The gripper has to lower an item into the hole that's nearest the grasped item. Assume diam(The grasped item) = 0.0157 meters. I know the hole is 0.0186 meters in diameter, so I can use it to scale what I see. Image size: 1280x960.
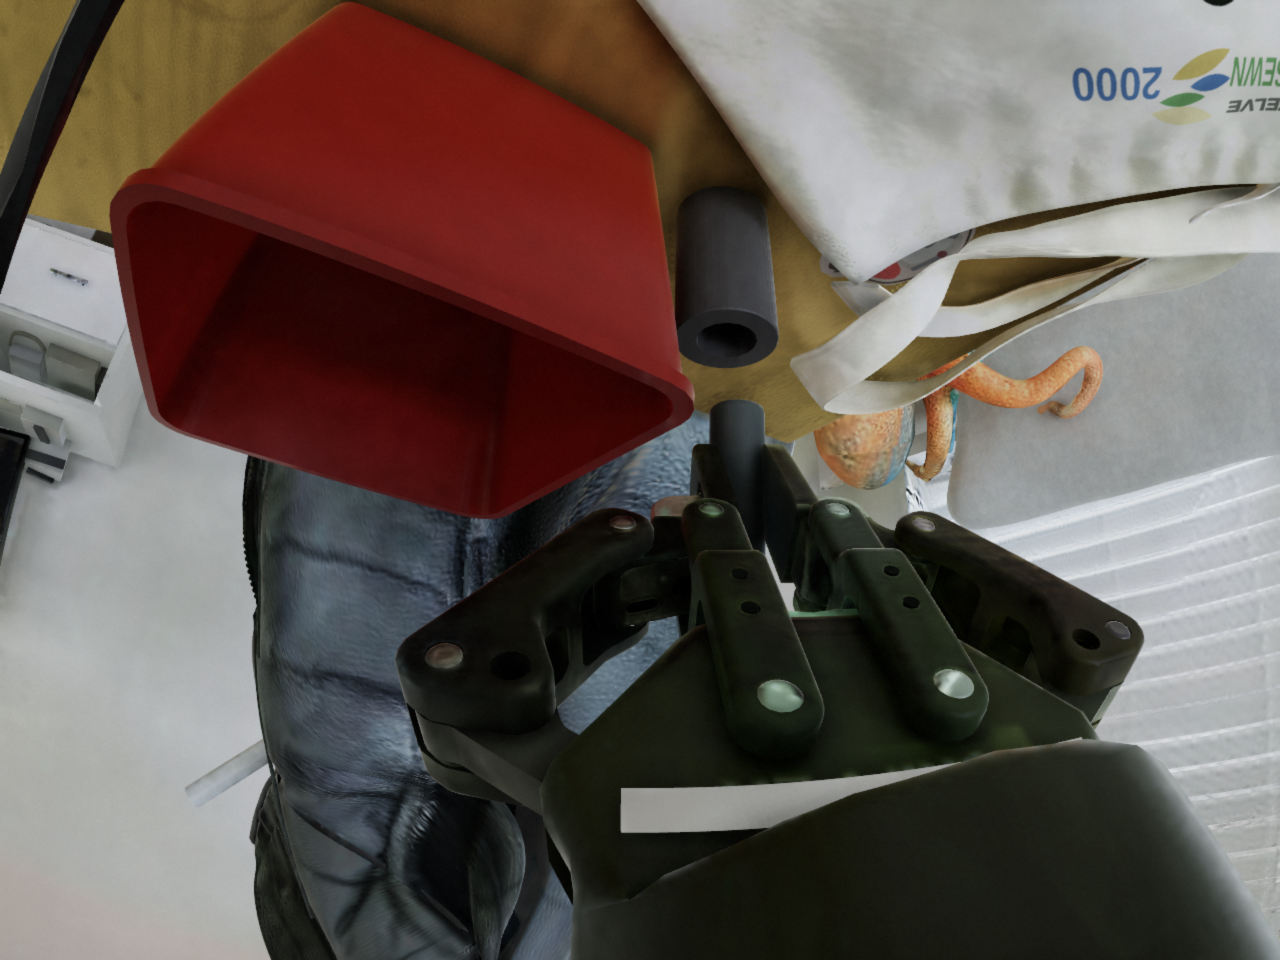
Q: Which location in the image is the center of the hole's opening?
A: (726, 340)
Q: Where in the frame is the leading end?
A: (737, 407)
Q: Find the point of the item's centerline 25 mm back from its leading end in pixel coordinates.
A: (737, 491)
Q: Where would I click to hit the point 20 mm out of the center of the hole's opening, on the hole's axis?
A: (727, 397)
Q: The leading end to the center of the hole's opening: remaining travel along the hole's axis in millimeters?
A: 23.5 mm
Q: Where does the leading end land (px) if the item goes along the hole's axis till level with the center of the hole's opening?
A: (734, 340)
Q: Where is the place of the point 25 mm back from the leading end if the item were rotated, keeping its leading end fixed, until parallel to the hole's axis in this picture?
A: (738, 487)
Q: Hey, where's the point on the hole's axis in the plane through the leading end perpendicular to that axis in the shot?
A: (728, 407)
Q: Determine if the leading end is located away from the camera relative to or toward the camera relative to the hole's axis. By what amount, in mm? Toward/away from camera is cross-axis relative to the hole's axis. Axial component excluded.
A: 0.0 mm
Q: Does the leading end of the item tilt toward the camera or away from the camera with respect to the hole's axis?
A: Toward
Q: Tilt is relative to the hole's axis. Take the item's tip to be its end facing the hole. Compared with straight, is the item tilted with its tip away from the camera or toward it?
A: It's tilted with its tip toward the camera.
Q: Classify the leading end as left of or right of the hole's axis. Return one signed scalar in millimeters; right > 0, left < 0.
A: 2.6
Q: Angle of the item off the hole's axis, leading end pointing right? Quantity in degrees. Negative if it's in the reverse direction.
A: 1
